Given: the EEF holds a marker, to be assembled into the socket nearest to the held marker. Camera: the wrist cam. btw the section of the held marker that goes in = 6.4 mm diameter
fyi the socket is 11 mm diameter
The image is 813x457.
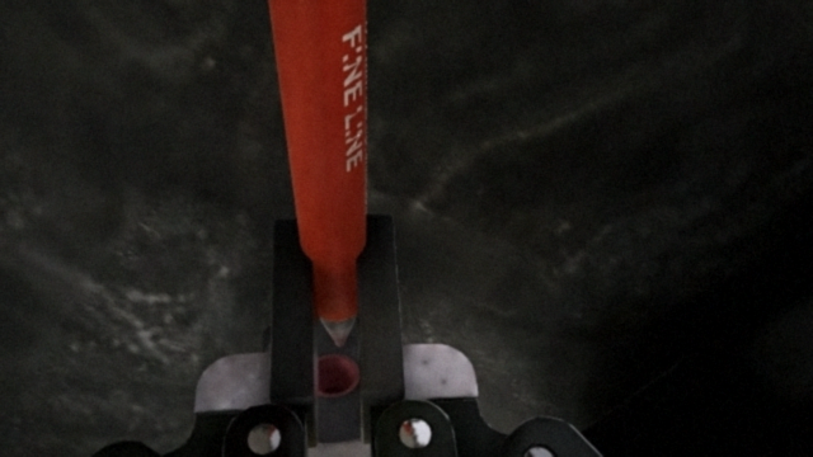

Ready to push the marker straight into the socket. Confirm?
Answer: No. Swing the marker's rear end 16 degrees away from the camera, pivoting on its leading end. Shift the marker 2.1 mm left. Then slide it straight in.
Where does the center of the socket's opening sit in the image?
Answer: (332, 375)
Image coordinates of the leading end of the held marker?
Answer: (340, 344)
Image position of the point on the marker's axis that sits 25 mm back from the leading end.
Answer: (336, 289)
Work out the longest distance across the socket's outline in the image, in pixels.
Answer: 46
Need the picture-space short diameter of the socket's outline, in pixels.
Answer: 36
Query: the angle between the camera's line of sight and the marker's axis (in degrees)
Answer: 26
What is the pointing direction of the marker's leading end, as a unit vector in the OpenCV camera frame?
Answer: [-0.04, 0.57, 0.82]
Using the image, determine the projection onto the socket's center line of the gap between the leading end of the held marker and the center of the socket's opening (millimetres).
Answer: 10.6
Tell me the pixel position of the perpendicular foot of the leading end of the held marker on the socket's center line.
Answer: (330, 345)
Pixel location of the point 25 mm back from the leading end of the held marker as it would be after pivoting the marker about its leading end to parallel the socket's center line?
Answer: (336, 263)
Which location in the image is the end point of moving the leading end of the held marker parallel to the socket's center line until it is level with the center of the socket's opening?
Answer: (341, 374)
